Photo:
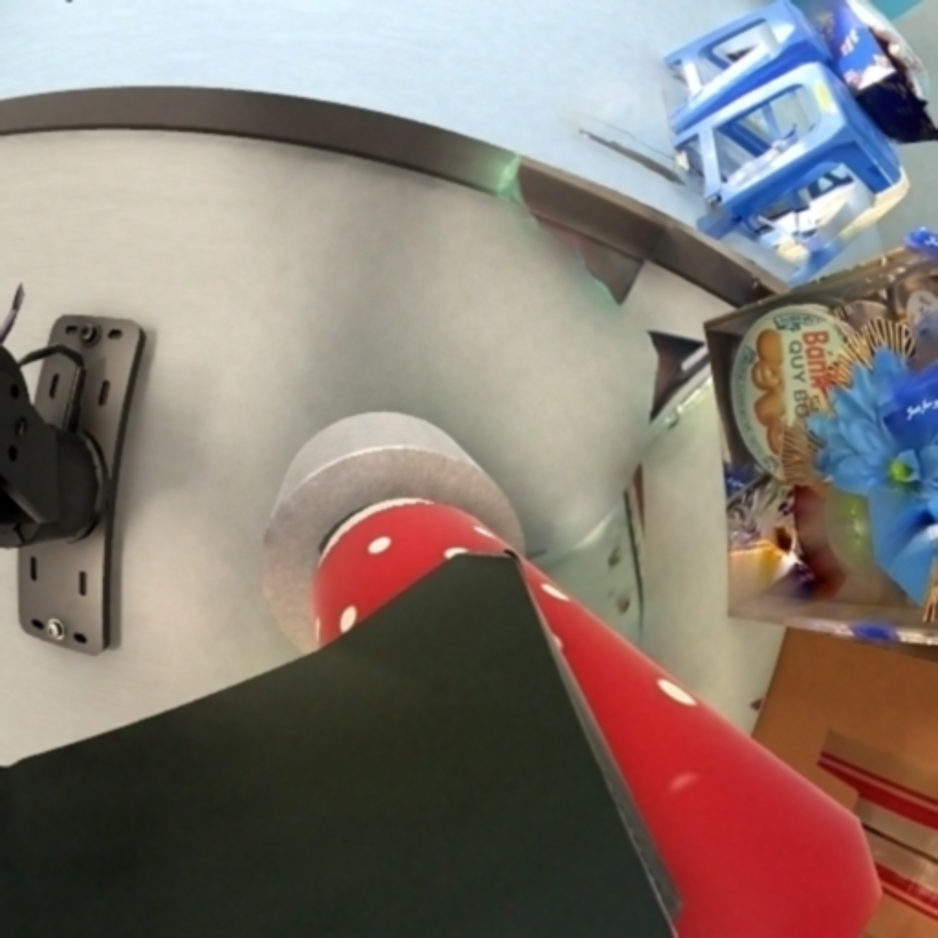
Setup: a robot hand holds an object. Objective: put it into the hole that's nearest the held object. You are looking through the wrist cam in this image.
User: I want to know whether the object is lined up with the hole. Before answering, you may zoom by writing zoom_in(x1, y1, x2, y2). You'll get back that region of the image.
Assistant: zoom_in(150, 340, 500, 690)
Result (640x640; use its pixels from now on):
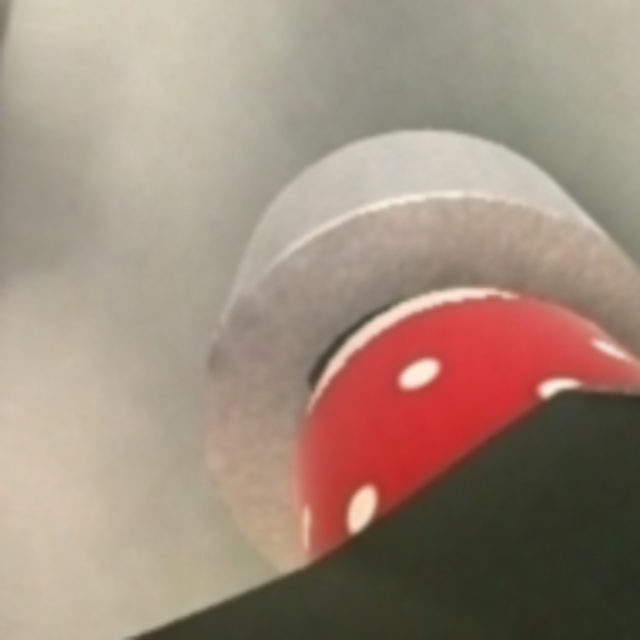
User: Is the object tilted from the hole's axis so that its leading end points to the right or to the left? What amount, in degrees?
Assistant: 8° left
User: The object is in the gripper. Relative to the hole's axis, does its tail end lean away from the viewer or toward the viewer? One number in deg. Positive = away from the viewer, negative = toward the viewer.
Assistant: -2
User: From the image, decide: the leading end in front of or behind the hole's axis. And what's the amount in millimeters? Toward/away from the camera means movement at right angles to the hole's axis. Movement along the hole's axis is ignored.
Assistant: 9 mm in front
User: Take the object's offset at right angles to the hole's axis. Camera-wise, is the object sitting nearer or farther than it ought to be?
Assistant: nearer
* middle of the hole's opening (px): (451, 437)
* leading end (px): (459, 435)
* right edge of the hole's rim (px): (602, 399)
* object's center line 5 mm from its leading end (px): (466, 449)
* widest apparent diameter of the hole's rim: 310 px
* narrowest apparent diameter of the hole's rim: 265 px
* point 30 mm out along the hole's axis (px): (476, 533)
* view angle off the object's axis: 30°
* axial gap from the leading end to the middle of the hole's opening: 14 mm
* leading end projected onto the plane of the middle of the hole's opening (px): (448, 396)
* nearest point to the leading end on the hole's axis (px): (461, 478)
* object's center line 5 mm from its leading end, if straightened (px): (463, 451)
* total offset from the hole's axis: 9 mm
